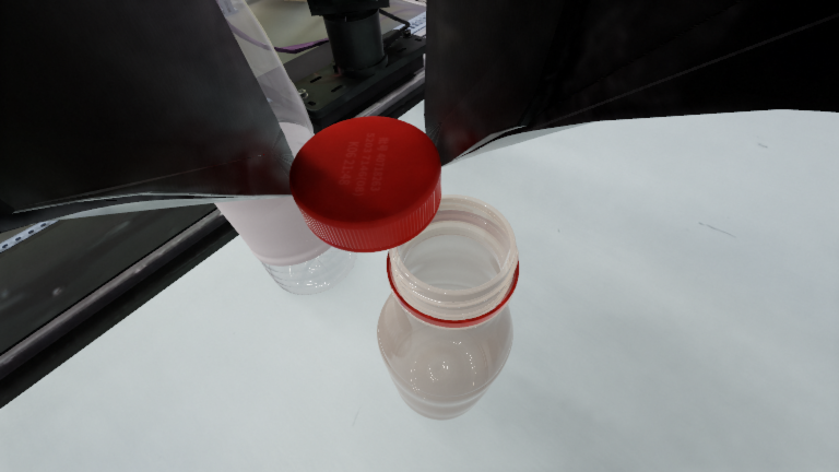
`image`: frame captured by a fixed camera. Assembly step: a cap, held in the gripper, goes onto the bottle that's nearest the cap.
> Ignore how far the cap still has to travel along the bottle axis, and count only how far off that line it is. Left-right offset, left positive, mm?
21.6 mm
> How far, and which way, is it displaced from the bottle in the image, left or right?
21.6 mm left
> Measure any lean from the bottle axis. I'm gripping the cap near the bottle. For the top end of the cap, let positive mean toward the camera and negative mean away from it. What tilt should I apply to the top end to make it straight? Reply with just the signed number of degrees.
-3
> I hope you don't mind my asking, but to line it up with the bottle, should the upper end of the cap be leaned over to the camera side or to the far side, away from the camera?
Far side
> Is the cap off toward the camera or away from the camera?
away from the camera
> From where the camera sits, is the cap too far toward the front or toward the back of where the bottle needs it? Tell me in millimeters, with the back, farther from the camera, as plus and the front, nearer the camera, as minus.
+14.7 mm
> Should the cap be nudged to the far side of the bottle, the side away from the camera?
No
